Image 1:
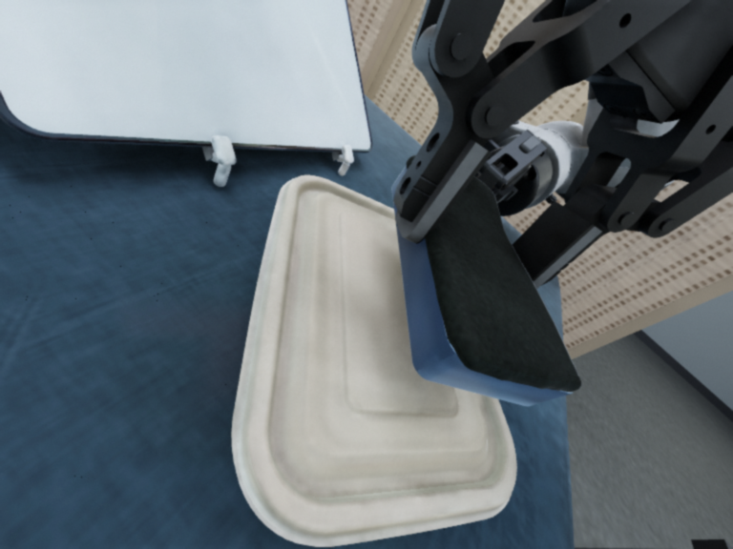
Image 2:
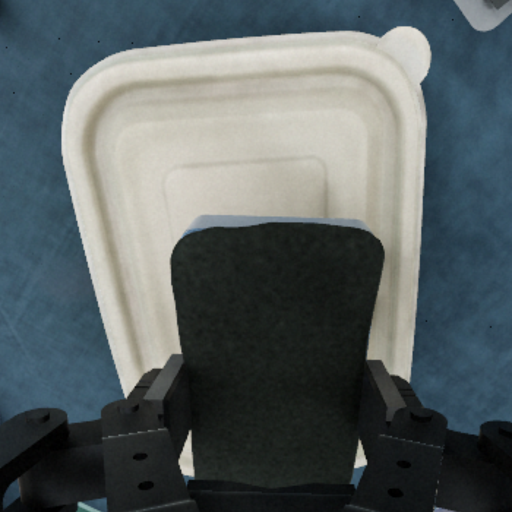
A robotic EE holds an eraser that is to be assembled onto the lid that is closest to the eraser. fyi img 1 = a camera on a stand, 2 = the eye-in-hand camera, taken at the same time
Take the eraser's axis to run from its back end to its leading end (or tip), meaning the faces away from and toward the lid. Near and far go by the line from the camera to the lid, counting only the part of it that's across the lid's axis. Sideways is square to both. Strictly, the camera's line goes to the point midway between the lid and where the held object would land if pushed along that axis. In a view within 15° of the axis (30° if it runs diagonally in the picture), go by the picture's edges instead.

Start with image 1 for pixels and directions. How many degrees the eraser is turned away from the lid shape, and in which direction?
5° clockwise
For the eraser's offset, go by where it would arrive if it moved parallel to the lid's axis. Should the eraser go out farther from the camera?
No
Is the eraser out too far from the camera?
Yes
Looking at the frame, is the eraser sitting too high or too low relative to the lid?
Too low
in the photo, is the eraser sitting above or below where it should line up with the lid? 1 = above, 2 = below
2
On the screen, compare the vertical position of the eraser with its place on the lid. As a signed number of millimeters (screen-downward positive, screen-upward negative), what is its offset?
+11 mm
